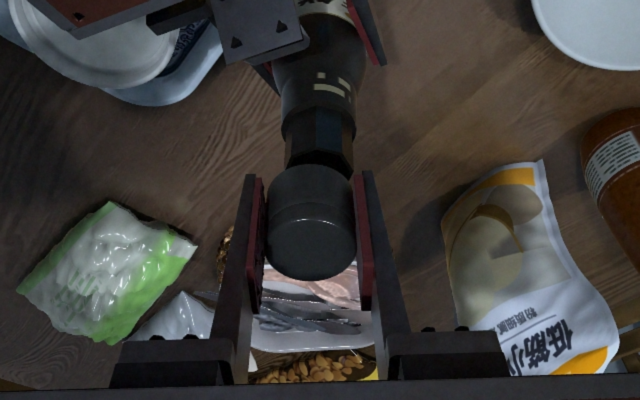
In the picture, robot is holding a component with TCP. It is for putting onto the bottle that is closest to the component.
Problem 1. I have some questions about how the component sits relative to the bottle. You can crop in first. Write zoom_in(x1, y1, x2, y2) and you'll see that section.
zoom_in(190, 130, 390, 330)
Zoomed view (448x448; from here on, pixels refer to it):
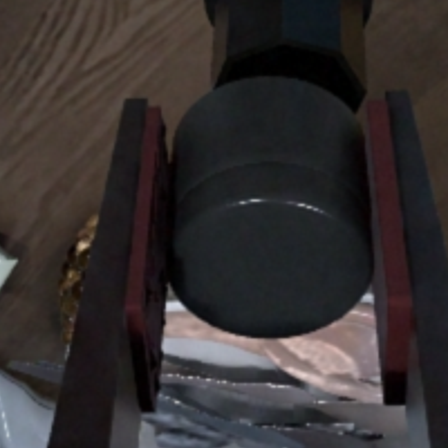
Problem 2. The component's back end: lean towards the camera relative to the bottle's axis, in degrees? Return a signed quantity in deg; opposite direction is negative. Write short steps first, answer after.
If it were straight, the component would be seen about 47° from end-on
It's seen about 40° from end-on
Its back end leans 47 - 40 = 7° towards the camera, so its leading end points away from the camera
Answer: 7
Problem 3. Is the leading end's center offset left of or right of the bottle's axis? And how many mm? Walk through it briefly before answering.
Leading end at (269, 154), bottle at (287, 97)
Gap along the axis ≈ 10.2 mm
Pushed straight on, it lands at (270, 109)
Its miss has a component of 17.2 px left
Scale that way ≈ 6.08 px/mm
Offset = 17.2 / 6.08 = 2.8 mm
Answer: left, 2.8 mm
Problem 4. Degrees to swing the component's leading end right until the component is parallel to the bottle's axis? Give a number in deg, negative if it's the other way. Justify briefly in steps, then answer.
Leading end at (269, 154)
20 mm back along its center line: (270, 241)
If it were straight, that would be at (267, 252)
The difference has a component of 2.9 px right
At about 6.74 px/mm, that's 2.9 / 6.74 = 0.4 mm
Its back end leans asin(0.4 / 20) = 1° that way, so its leading end points left
Answer: 1
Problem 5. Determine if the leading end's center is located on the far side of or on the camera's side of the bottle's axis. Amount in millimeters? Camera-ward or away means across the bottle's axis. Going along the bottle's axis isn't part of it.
far side, 3.0 mm
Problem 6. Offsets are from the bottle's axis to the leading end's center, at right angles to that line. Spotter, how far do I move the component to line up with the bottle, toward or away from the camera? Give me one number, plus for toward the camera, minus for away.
+3.0 mm
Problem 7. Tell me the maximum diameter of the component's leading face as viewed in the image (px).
195 px
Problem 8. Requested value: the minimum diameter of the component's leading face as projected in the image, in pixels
149 px
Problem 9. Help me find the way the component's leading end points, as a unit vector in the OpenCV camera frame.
[-0.02, -0.64, 0.76]
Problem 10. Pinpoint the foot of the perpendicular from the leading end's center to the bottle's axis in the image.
(287, 142)
